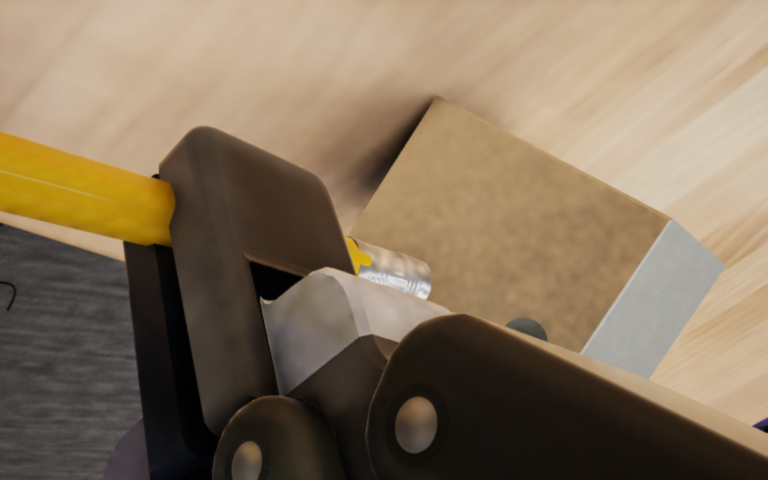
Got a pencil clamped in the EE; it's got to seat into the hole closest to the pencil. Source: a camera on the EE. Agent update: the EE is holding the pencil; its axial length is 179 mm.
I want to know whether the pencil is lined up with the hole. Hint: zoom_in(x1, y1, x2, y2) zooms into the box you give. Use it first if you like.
zoom_in(320, 170, 600, 450)
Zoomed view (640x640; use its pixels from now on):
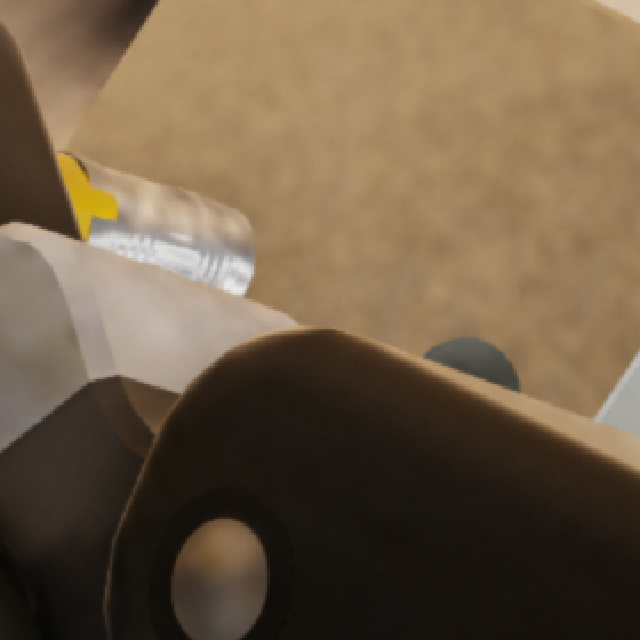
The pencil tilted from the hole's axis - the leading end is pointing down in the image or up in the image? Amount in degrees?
7° up
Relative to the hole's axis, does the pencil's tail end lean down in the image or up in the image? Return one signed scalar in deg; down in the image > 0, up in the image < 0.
7
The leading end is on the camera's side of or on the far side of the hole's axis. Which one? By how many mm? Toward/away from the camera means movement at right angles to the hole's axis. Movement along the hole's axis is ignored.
2.3 mm to the far side
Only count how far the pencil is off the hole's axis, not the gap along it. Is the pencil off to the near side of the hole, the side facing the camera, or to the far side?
far
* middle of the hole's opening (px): [457, 404]
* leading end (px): [213, 261]
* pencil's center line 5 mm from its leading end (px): [163, 248]
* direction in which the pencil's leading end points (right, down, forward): [0.66, 0.21, 0.73]
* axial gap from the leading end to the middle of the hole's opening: 29.3 mm
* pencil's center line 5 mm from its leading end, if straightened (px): [166, 239]
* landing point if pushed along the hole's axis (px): [443, 374]
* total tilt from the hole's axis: 7°
